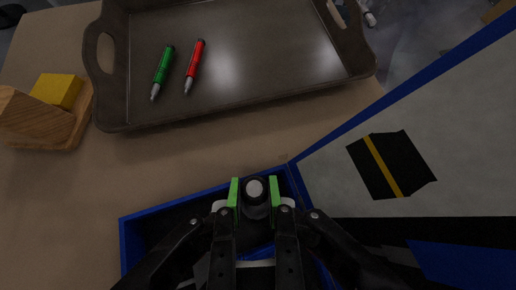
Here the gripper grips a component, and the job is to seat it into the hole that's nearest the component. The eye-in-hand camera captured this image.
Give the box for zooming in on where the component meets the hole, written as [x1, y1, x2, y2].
[210, 140, 310, 240]
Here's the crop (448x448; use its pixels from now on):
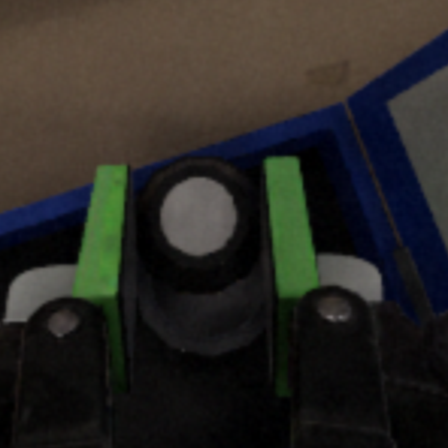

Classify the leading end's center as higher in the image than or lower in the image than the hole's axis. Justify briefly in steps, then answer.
Leading end at (200, 230), hole at (208, 274)
Gap along the axis ≈ 26.1 mm
Pushed straight in, it lands at (203, 235)
Its miss has a component of 39.1 px toward the top of the picture
Scale that way ≈ 4.03 px/mm
Offset = 39.1 / 4.03 = 9.7 mm
So: Higher
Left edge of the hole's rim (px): (146, 274)
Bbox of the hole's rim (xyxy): [147, 211, 269, 339]
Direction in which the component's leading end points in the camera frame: [0.00, 0.38, 0.93]
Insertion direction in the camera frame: [0.01, 0.32, 0.95]
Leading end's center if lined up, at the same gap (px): (206, 275)
